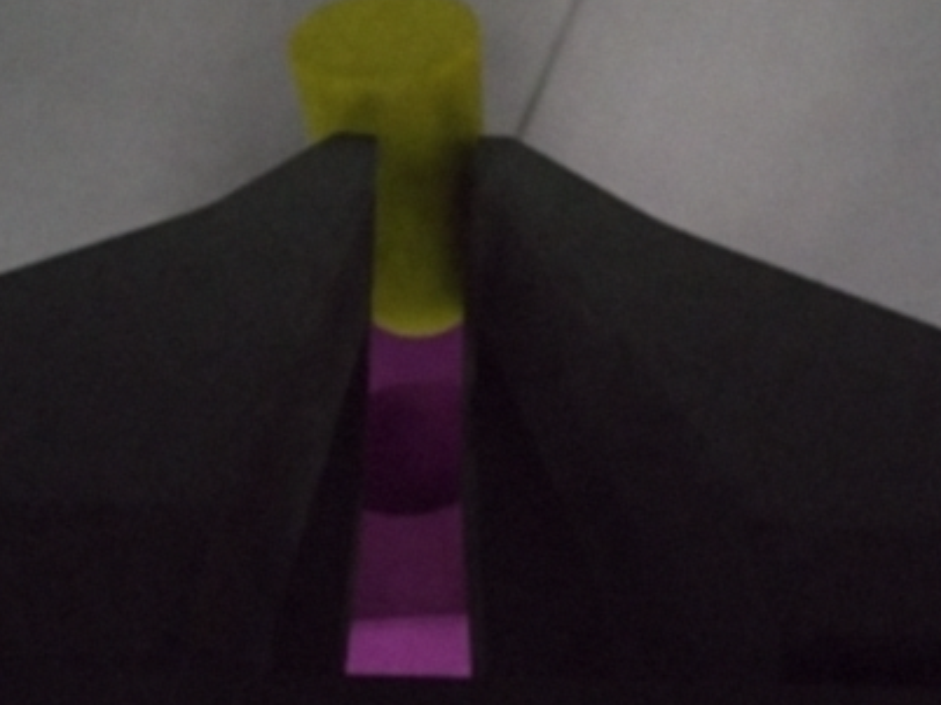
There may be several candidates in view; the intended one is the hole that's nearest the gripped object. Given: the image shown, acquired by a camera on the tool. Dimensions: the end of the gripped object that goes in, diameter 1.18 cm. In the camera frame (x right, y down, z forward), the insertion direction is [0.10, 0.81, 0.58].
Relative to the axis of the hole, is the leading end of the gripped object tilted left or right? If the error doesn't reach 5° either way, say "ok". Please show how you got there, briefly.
Leading end at (424, 319)
20 mm back along its center line: (391, 90)
If it were straight, that would be at (389, 92)
The difference has a component of 2.8 px right
At about 14.76 px/mm, that's 2.8 / 14.76 = 0.2 mm
Its tail end leans asin(0.2 / 20) = 1° that way, so its leading end points left
So: ok
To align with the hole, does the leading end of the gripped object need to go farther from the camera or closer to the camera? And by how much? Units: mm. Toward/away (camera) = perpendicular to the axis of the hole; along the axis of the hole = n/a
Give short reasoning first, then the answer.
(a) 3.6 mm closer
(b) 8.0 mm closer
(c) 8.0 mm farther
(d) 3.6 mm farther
Leading end at (424, 319), hole at (413, 445)
Gap along the axis ≈ 19.9 mm
Pushed straight in, it lands at (453, 506)
Its miss has a component of 67.7 px closer to the camera
Scale that way ≈ 8.46 px/mm
Offset = 67.7 / 8.46 = 8.0 mm
So: c
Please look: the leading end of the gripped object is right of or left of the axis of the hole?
Right
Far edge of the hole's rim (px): (403, 382)
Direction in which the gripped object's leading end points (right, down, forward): [0.09, 0.82, 0.57]
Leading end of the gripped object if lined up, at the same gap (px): (381, 261)
